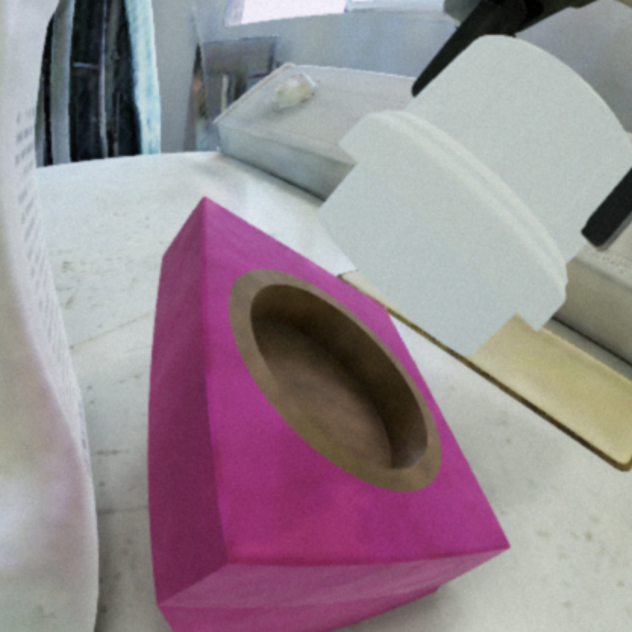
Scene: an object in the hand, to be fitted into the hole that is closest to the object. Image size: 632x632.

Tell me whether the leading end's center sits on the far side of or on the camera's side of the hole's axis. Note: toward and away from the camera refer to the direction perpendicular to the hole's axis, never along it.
Far side
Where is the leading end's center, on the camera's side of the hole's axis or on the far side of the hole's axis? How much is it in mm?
Far side, 15.1 mm
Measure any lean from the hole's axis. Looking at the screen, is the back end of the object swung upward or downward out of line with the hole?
upward
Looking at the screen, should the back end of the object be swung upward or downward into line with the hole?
downward
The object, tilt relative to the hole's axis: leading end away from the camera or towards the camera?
Towards
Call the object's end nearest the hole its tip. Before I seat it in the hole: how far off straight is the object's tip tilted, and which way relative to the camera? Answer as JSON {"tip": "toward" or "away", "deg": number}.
{"tip": "toward", "deg": 2}
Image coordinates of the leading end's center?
(398, 279)
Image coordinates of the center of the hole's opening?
(347, 368)
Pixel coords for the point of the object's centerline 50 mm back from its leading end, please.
(521, 148)
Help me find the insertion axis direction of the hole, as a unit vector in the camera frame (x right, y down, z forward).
[-0.68, 0.66, 0.33]
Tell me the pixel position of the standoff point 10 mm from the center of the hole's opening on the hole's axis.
(374, 343)
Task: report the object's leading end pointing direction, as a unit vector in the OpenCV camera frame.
[-0.66, 0.69, 0.30]
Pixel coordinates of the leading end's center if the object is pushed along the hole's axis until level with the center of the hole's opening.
(343, 333)
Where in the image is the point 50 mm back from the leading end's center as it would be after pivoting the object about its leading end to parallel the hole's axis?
(527, 152)
